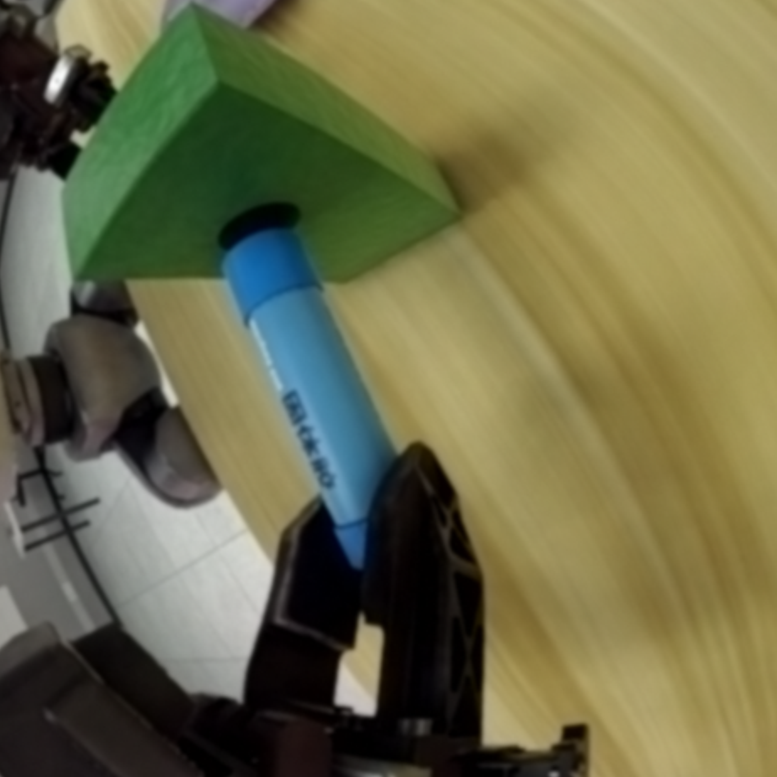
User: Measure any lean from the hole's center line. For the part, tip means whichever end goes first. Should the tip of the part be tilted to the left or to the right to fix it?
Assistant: The tip should be tilted to the right.
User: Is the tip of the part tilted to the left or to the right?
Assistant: The tip is tilted to the left.
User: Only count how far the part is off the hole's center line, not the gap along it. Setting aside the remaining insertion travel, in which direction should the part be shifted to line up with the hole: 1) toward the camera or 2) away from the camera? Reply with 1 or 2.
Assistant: 1
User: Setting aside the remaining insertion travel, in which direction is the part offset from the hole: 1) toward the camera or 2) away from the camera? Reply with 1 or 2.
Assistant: 2
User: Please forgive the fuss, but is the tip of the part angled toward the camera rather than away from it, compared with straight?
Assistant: No
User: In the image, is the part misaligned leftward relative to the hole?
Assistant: Yes
